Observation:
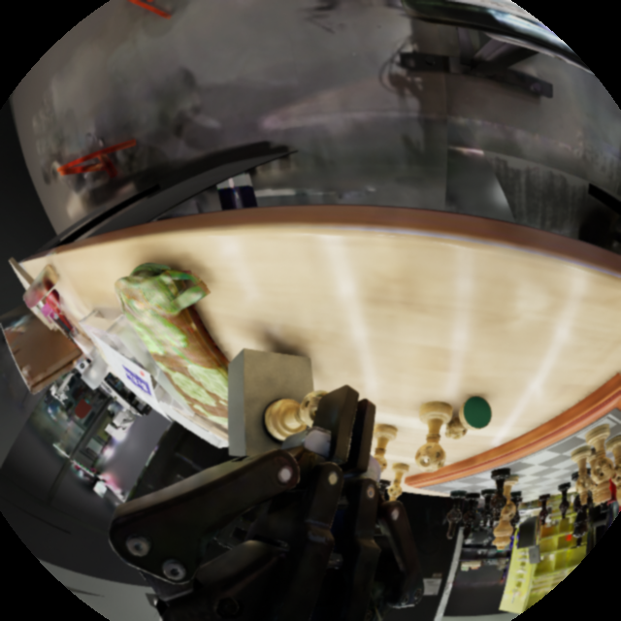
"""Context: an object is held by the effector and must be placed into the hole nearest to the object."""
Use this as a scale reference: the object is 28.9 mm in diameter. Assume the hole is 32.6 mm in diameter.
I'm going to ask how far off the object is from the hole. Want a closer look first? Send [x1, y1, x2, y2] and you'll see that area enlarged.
[230, 380, 330, 480]
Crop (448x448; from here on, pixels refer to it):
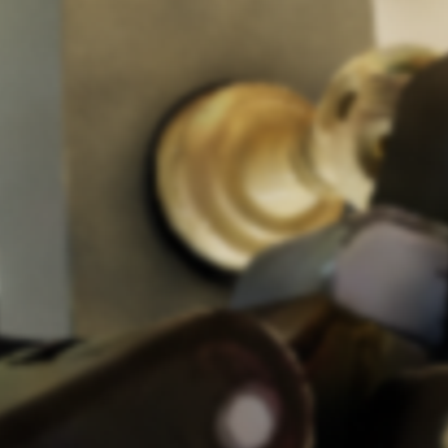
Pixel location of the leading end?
[242, 179]
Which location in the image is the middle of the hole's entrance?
[247, 189]
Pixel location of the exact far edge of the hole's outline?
[333, 168]
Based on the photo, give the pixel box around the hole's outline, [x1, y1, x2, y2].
[149, 89, 337, 291]
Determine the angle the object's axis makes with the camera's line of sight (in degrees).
29°
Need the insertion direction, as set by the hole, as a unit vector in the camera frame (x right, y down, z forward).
[-0.54, 0.46, 0.70]
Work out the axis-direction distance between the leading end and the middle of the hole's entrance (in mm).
3 mm
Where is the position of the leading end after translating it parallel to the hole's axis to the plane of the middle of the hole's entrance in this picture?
[235, 180]
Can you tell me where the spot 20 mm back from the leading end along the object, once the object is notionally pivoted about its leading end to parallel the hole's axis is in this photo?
[308, 162]
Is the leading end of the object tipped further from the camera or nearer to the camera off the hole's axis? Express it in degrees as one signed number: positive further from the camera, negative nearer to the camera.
-1
